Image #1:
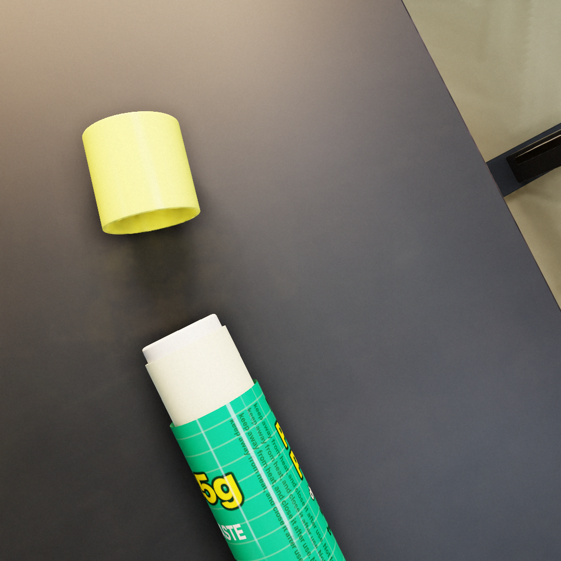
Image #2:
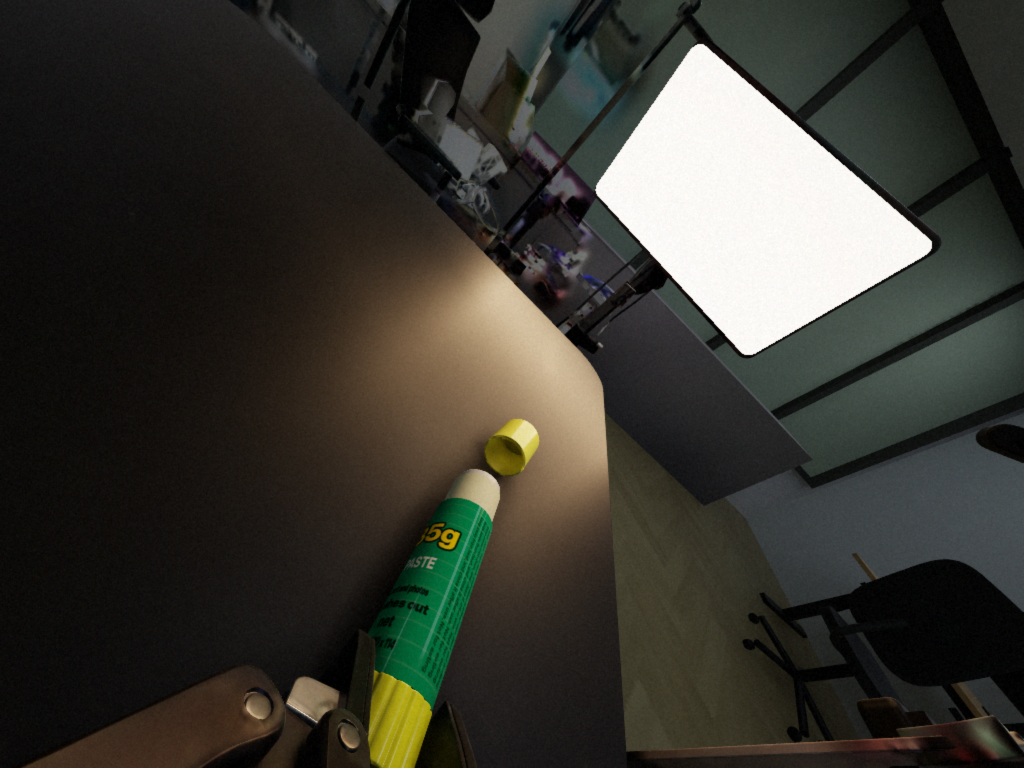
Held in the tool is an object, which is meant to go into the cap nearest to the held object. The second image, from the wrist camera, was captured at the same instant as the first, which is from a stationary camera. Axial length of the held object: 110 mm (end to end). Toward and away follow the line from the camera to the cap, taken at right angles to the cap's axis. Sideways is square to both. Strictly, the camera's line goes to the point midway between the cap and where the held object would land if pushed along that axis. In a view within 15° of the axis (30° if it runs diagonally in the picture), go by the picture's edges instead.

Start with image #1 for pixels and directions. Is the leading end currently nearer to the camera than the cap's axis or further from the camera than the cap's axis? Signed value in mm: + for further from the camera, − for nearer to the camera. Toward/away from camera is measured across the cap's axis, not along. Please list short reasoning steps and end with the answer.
Image #1: leading end at (178, 330), cap at (152, 221)
Image #2: leading end at (479, 485), cap at (504, 456)
Let g be the gap along the axis, d the offset away from image #1's camera, and s the offset to the right in image #1
s ≈ 0.2 mm
In image #1 it looks 34.2 mm out along the axis: 0.98 g + 0.2 d = 34.2
In image #2 it looks 21.6 mm out along the axis: 0.61 g + 0.78 d + 0.12 s = 21.6
Solving: g = 34.8 mm, d = 0.4 mm
Answer: 0.4
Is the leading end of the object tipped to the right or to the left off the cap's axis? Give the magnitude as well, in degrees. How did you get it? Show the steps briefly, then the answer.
Leading end at (178, 330)
50 mm back along its center line: (250, 476)
If it were straight, that would be at (216, 490)
The difference has a component of 36.5 px to the right
At about 3.32 px/mm, that's 36.5 / 3.32 = 11.0 mm
Its tail end leans asin(11.0 / 50) = 13° that way, so its leading end points to the left
Answer: left, 13°
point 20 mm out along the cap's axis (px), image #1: (167, 283)
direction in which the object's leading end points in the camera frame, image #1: [-0.44, -0.90, 0.01]
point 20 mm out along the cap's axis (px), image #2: (490, 471)
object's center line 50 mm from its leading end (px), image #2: (443, 567)
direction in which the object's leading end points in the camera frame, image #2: [0.22, -0.43, 0.88]
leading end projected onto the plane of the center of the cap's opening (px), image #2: (504, 456)
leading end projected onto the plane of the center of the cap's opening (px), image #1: (153, 221)
